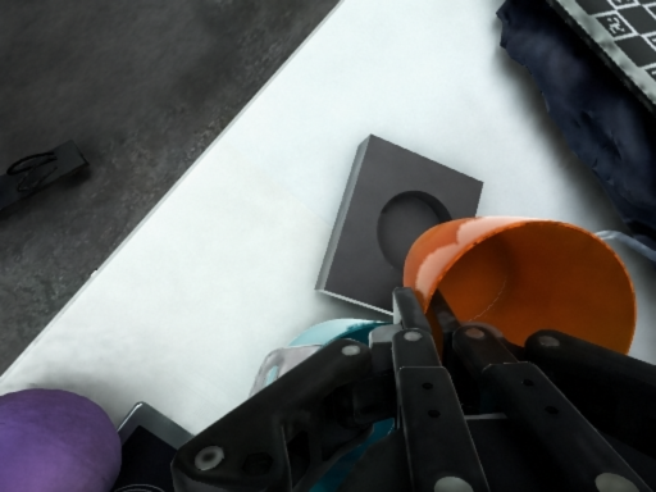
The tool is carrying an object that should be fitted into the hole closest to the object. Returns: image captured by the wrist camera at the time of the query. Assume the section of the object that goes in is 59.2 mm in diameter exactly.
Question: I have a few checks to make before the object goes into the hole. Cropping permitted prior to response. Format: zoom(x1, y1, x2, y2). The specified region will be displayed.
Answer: zoom(250, 80, 640, 470)
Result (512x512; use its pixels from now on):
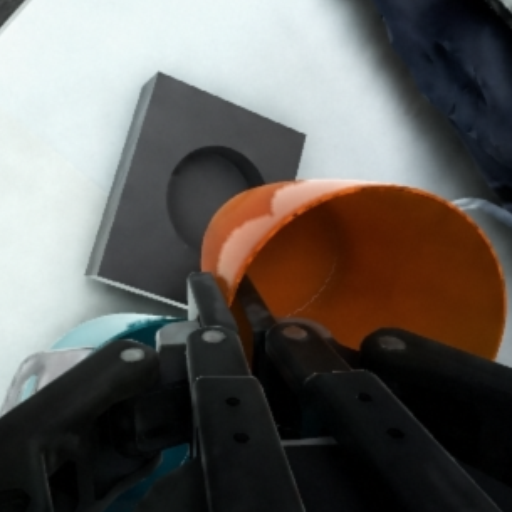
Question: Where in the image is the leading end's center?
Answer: (264, 249)
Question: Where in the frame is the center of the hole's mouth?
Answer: (219, 201)
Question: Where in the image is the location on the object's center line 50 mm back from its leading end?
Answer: (319, 292)
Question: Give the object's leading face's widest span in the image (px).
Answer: 131 px
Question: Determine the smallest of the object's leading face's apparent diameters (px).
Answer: 120 px
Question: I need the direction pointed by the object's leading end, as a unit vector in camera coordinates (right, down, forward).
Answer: [-0.07, -0.22, 0.97]
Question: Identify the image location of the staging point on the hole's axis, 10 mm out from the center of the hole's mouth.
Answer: (228, 198)
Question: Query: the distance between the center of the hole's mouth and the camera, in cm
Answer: 30.9 cm
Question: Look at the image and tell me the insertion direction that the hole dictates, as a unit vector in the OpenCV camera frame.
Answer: [-0.28, 0.10, 0.96]
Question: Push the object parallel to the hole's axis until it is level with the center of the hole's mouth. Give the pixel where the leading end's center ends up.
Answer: (188, 255)
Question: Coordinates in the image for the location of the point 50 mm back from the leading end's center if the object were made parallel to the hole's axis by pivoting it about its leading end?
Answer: (352, 242)
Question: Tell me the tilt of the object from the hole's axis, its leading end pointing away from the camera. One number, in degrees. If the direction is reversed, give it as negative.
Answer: +15
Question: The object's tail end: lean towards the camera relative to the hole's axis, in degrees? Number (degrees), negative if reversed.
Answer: +15
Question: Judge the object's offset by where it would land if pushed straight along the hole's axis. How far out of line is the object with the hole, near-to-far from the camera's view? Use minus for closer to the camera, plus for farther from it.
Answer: -23 mm
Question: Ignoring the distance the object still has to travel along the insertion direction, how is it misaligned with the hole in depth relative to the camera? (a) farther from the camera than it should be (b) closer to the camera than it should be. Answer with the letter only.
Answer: b
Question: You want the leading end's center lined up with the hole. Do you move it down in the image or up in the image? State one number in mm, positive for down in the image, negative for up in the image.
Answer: -25
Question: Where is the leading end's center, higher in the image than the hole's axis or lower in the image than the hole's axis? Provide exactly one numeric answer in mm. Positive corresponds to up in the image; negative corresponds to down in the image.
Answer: -25
